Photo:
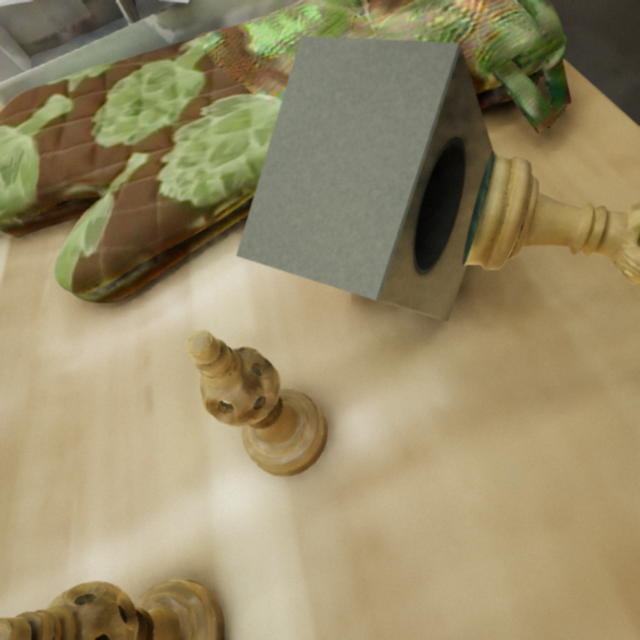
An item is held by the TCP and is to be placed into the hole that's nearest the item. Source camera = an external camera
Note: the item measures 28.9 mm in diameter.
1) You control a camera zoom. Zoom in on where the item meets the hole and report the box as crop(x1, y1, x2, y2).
crop(290, 10, 640, 360)
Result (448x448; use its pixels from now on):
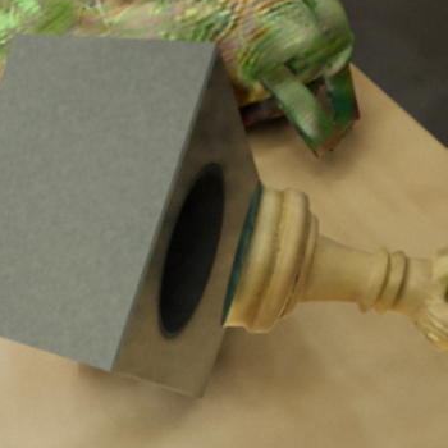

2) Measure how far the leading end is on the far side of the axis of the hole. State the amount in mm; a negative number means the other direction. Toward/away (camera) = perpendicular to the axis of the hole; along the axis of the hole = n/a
1.2

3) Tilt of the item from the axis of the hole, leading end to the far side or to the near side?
Near side

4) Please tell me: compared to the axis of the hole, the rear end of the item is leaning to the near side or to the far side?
Far side

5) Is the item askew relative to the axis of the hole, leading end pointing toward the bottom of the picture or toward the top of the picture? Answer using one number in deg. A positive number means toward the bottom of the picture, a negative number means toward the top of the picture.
1
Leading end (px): (238, 256)
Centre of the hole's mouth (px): (193, 255)
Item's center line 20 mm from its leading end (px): (345, 275)
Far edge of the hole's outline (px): (213, 258)
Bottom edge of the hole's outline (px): (172, 333)
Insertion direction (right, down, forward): [-0.84, -0.30, 0.44]
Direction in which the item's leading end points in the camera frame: [-0.95, -0.23, 0.19]
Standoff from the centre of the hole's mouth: 8.7 mm
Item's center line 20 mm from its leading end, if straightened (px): (346, 278)
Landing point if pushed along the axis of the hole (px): (196, 248)
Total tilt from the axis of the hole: 16°
